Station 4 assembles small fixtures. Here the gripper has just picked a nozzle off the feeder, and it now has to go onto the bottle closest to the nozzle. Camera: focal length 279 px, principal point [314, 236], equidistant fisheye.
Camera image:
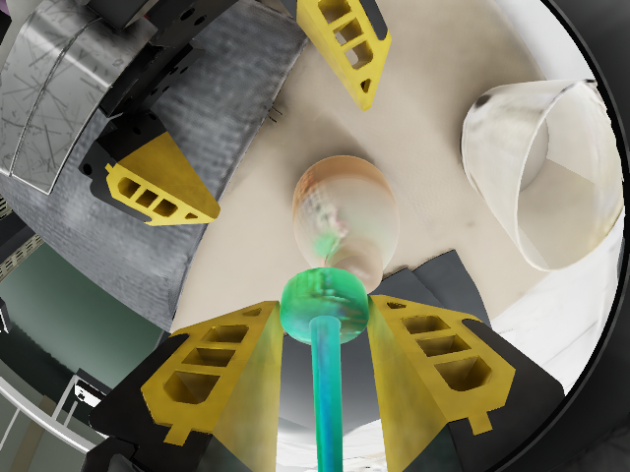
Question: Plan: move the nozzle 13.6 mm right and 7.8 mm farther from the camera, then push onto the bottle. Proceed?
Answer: No. Tilt the nozzle's tail end 4° closer to the camera, pivoting on its leading end. Then make that move, and slide it straight on.
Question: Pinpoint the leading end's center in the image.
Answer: [324, 297]
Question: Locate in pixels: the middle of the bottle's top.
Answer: [356, 277]
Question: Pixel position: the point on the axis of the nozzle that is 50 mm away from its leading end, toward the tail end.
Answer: [326, 430]
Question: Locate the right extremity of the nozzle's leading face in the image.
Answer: [366, 293]
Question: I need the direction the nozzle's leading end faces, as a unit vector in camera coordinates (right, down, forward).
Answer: [0.01, -0.57, 0.82]
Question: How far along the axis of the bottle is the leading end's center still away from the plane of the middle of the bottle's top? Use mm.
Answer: 19.4 mm
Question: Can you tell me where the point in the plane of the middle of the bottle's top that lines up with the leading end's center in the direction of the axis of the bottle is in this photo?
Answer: [323, 266]
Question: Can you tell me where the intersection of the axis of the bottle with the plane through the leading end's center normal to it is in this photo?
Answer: [361, 308]
